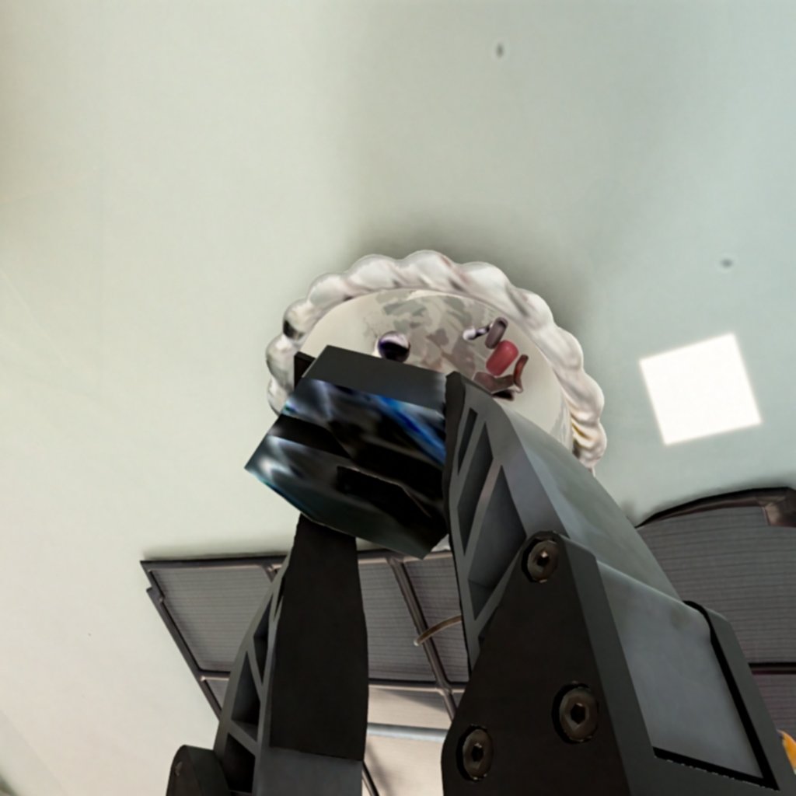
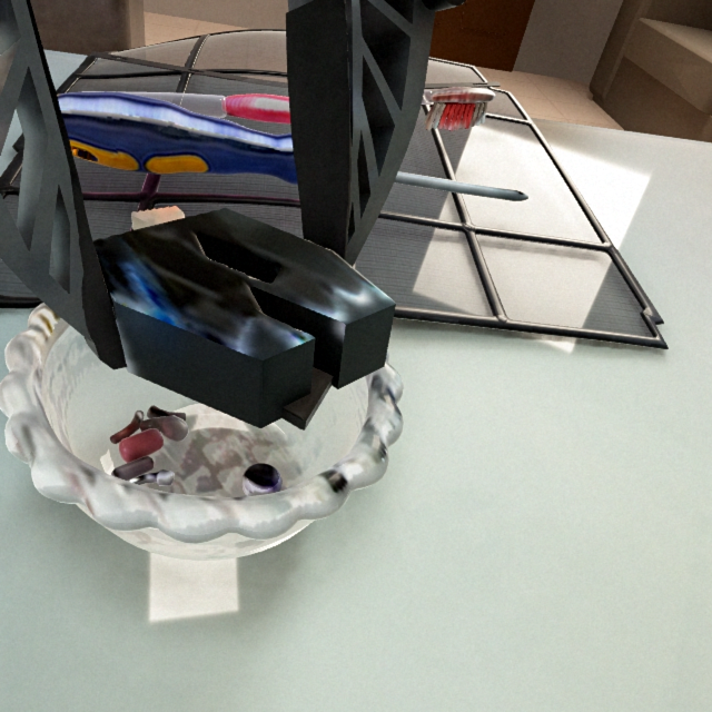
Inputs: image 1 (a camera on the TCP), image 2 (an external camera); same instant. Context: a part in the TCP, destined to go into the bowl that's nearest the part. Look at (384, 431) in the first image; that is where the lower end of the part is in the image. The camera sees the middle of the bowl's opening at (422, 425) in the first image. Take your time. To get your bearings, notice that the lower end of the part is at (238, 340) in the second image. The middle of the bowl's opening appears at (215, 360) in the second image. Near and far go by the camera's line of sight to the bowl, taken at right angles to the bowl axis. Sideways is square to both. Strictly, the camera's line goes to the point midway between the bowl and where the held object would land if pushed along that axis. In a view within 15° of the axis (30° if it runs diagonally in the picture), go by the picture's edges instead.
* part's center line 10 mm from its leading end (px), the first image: (372, 454)
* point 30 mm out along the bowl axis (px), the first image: (388, 495)
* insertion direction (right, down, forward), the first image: [0.28, -0.48, 0.83]
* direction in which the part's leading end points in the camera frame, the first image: [0.27, -0.49, 0.83]
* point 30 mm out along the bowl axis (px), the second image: (219, 248)
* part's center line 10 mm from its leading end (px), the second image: (240, 302)
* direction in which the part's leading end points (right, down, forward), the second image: [-0.16, 0.76, 0.63]
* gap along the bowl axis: 11.7 mm
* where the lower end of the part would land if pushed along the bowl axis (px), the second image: (235, 380)
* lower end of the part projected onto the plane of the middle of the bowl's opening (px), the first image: (397, 407)
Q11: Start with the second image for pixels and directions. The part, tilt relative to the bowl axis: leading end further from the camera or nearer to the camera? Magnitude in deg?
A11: 1° nearer
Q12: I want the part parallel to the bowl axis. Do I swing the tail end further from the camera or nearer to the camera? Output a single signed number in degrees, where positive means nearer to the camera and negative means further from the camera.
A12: 1
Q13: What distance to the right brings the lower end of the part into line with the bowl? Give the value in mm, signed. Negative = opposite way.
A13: -4.7
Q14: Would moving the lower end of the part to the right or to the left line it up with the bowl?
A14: left
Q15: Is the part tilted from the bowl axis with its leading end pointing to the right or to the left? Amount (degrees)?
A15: 0°
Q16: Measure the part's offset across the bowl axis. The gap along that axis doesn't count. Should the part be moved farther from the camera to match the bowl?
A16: Yes
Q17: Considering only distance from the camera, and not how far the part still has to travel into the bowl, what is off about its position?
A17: It is too close to the camera
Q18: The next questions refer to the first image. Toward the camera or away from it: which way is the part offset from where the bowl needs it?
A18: Toward
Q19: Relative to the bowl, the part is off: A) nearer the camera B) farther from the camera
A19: A
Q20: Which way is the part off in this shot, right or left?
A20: It's off to the left.
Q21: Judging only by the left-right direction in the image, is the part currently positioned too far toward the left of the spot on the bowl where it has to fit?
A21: Yes
